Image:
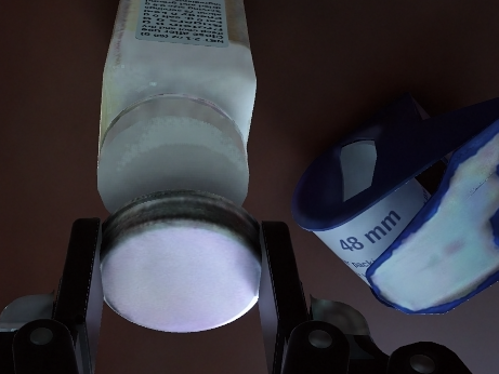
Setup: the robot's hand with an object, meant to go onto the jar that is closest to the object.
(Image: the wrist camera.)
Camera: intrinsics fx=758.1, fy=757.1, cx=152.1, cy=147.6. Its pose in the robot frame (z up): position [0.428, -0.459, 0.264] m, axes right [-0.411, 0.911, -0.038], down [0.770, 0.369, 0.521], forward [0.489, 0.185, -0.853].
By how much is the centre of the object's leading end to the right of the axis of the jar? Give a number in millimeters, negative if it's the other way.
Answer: 2
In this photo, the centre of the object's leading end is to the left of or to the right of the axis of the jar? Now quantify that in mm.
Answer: 2 mm right
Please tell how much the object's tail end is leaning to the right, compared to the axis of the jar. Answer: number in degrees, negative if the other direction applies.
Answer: 0
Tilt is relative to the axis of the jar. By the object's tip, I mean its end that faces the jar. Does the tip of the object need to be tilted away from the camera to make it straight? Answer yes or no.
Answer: yes
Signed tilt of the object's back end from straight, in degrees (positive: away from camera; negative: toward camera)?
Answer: +8°
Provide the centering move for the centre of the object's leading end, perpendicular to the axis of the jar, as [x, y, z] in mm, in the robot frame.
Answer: [-15.6, -9.7, 0.0]
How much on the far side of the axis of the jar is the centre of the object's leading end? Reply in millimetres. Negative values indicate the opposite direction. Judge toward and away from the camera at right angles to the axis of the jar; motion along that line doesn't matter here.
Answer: 18
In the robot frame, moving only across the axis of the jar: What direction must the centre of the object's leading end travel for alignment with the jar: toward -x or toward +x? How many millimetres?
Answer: 16 mm -x
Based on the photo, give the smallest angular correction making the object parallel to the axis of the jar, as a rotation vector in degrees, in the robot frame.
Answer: [4, -7, 0]
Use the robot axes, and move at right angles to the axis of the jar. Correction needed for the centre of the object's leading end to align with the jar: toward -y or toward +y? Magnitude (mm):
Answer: 10 mm -y
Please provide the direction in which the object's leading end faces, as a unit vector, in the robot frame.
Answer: [-0.13, -0.06, -0.99]
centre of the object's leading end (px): [180, 250]
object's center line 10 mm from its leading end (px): [180, 279]
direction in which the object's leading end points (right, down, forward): [0.03, -0.64, 0.77]
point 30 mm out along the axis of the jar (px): [170, 258]
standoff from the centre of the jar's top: 5 mm
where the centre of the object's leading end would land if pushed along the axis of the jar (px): [180, 239]
